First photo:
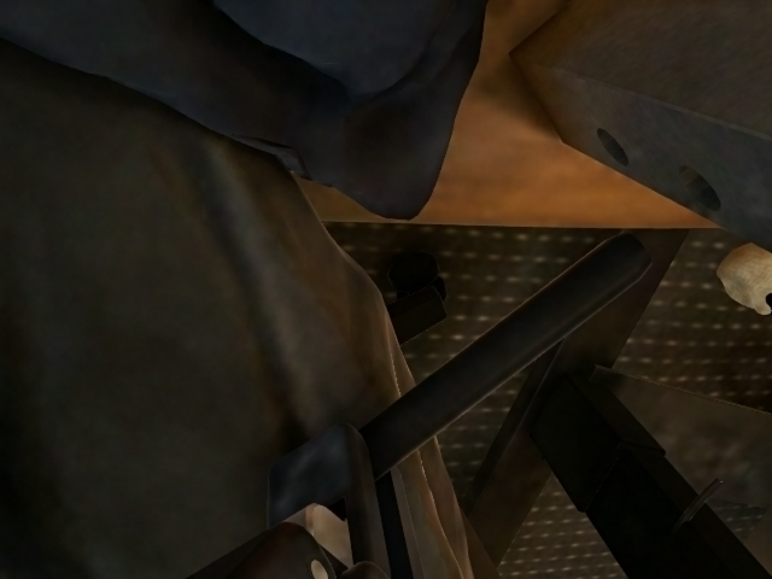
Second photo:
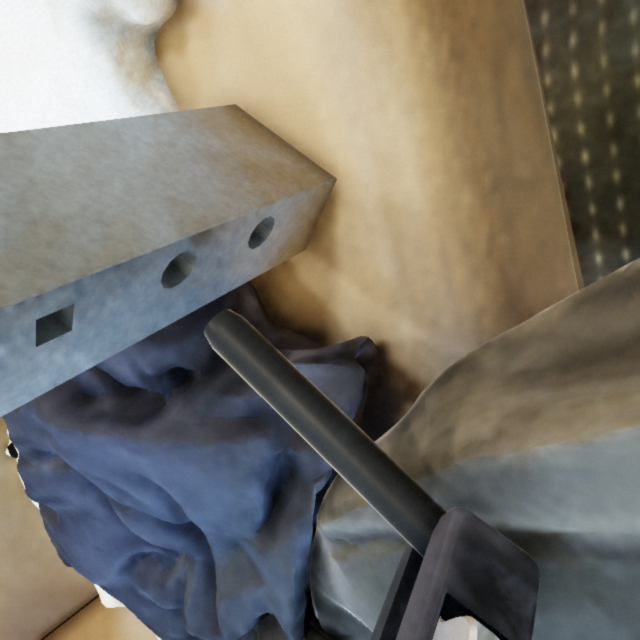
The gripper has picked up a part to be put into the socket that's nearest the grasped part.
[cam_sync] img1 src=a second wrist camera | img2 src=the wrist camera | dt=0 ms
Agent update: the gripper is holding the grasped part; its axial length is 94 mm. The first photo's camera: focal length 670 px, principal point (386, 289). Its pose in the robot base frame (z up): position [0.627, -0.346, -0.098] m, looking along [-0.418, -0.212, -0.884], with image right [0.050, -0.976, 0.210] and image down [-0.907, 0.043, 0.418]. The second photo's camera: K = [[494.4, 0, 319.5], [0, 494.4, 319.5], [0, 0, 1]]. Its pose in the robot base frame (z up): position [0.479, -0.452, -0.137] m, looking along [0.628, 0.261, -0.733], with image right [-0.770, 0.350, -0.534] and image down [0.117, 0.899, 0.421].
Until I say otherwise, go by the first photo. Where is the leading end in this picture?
(637, 248)
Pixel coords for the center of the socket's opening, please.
(699, 188)
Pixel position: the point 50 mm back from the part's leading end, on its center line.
(449, 391)
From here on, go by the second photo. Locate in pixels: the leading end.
(217, 322)
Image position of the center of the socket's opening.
(179, 269)
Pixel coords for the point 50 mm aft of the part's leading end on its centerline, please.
(361, 463)
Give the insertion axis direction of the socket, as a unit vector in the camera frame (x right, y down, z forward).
[-0.76, -0.61, 0.21]
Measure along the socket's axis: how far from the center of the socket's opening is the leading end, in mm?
18.9 mm
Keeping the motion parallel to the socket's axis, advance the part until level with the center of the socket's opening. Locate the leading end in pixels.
(165, 278)
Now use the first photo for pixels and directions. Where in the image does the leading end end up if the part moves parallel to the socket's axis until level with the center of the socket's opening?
(711, 191)
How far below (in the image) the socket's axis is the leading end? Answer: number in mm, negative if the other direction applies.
2.0
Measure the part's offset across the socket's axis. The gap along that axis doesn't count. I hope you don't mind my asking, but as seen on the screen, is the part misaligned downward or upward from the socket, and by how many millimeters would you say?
Downward, 2.0 mm
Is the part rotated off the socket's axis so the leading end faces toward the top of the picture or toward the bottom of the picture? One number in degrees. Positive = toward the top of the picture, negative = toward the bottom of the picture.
0
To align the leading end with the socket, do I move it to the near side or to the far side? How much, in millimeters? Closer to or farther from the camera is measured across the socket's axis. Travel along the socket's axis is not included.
far side, 4.2 mm
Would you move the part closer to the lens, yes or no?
No
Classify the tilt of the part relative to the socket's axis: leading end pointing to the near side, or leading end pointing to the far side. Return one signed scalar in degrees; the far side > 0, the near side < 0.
4
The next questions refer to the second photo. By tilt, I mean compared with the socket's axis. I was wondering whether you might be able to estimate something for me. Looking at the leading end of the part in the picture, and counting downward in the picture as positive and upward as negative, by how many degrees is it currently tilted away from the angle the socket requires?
-4°
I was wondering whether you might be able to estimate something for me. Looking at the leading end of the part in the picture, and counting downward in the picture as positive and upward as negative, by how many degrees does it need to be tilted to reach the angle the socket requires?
+4°
